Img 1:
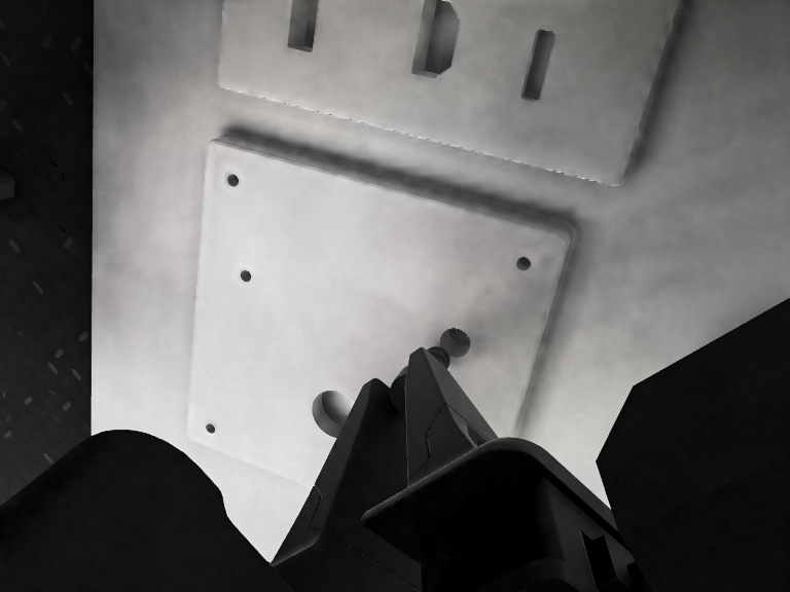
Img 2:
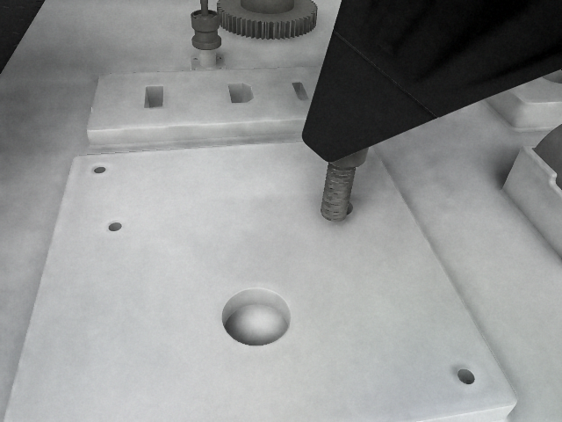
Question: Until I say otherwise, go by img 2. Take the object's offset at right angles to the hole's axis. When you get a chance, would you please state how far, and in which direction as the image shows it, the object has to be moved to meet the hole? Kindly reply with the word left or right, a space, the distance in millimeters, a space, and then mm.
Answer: right 1.4 mm
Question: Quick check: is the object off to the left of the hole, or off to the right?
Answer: It's off to the left.
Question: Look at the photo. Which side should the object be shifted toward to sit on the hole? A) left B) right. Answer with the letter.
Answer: B
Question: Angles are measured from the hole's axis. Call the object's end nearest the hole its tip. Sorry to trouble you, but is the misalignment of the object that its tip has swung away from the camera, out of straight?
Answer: No
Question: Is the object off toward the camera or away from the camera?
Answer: toward the camera
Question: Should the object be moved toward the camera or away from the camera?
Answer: away from the camera
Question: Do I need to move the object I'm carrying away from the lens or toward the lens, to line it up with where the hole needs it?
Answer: I need to move it away from the lens.
